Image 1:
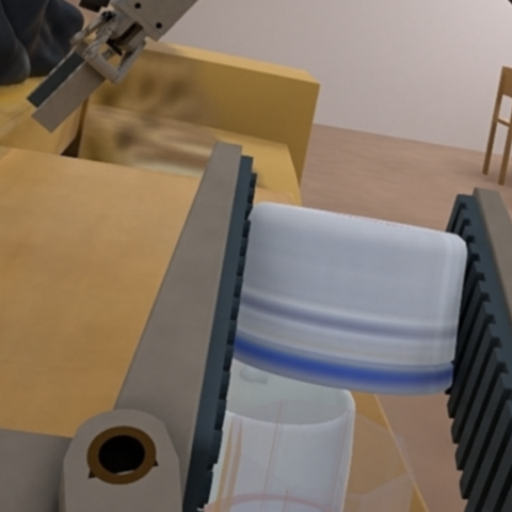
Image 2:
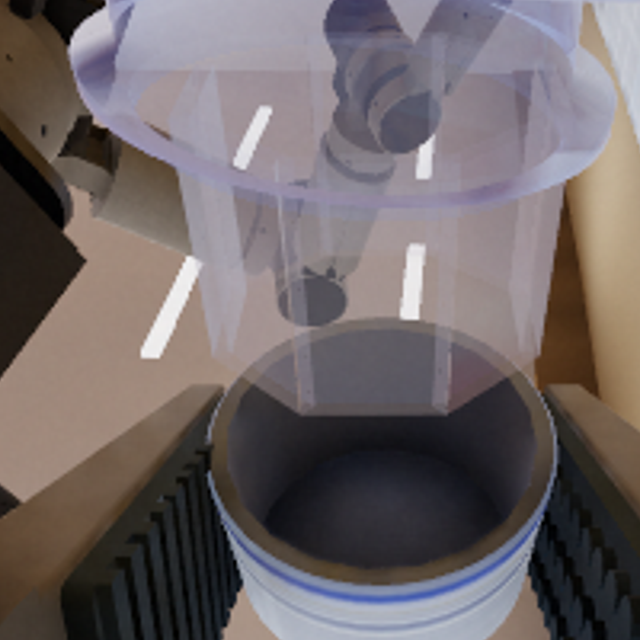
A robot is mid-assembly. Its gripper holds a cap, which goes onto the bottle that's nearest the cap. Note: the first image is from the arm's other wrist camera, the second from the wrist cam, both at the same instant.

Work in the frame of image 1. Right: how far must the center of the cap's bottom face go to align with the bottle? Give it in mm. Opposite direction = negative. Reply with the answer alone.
0
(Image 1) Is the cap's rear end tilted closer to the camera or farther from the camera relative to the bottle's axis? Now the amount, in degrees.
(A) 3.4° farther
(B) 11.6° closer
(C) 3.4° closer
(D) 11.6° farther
D
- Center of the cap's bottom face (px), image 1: [335, 363]
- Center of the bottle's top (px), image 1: [320, 444]
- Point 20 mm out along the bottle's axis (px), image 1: [346, 309]
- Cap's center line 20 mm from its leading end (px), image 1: [358, 224]
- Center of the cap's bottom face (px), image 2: [381, 437]
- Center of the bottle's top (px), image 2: [378, 322]
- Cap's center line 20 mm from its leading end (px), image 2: [383, 551]
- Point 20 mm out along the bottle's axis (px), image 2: [381, 499]
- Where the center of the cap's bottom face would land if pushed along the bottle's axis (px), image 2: [379, 323]
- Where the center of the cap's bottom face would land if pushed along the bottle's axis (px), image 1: [320, 445]
